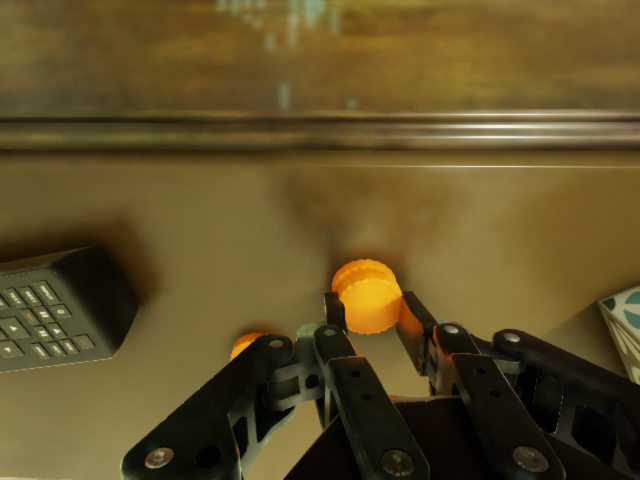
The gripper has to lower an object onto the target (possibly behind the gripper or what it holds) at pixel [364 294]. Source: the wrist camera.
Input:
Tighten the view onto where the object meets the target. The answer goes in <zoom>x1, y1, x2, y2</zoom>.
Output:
<zoom>300, 240, 430, 370</zoom>
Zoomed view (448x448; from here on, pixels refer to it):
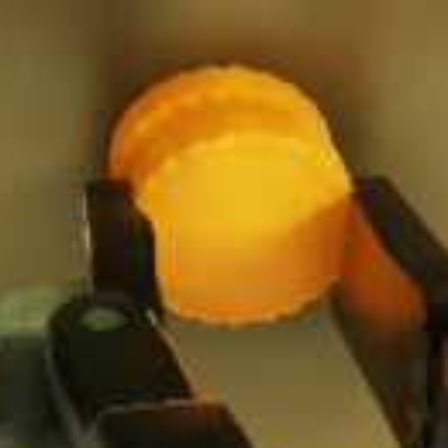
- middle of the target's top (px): (223, 186)
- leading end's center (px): (235, 204)
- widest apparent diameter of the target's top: 227 px
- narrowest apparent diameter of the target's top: 181 px
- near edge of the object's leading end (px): (223, 109)
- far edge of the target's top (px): (234, 273)
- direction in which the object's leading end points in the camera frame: [-0.03, -0.45, 0.89]
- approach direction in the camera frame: [0.04, -0.49, 0.87]
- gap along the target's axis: 1.9 mm
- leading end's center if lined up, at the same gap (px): (224, 195)
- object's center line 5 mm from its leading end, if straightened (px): (238, 228)
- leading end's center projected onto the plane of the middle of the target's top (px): (234, 196)
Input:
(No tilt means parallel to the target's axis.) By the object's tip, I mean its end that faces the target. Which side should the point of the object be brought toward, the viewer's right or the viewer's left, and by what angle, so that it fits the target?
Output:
The viewer's right, 4.3°
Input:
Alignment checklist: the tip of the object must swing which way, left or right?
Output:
right
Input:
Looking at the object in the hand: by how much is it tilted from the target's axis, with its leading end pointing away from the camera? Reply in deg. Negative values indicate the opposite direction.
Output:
+1.7
